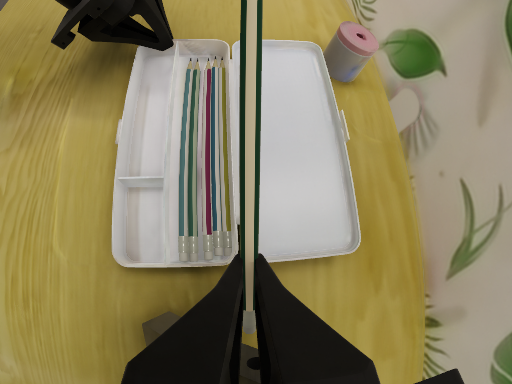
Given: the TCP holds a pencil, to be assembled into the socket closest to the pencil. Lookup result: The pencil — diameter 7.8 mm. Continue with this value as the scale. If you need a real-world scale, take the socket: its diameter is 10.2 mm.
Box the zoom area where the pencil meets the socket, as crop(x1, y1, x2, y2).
crop(180, 264, 300, 384)
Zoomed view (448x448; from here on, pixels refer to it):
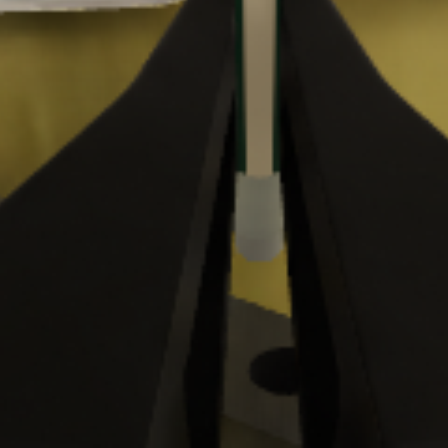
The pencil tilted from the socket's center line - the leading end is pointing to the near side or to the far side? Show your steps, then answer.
If it were straight, the pencil would be seen about 56° from end-on
It's seen about 40° from end-on
Its back end leans 56 - 40 = 16° to the near side, so its leading end points to the far side
So: far side
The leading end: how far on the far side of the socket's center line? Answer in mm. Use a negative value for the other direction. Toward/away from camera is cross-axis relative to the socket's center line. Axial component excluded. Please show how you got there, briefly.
Leading end at [259, 247], socket at [287, 370]
Gap along the axis ≈ 11.8 mm
Pushed straight in, it lands at [259, 311]
Its miss has a component of 58.8 px to the far side
Scale that way ≈ 4.33 px/mm
Offset = 58.8 / 4.33 = 13.6 mm
So: 13.6
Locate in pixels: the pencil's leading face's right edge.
[282, 247]
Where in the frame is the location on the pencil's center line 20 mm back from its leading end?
[258, 148]
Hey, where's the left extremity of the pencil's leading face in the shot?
[235, 246]
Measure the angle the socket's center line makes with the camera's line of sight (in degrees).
49
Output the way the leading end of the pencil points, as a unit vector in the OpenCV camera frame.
[-0.01, 0.94, 0.34]
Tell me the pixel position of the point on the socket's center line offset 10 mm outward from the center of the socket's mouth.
[288, 314]
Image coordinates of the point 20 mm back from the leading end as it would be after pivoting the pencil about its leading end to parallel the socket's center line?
[258, 123]
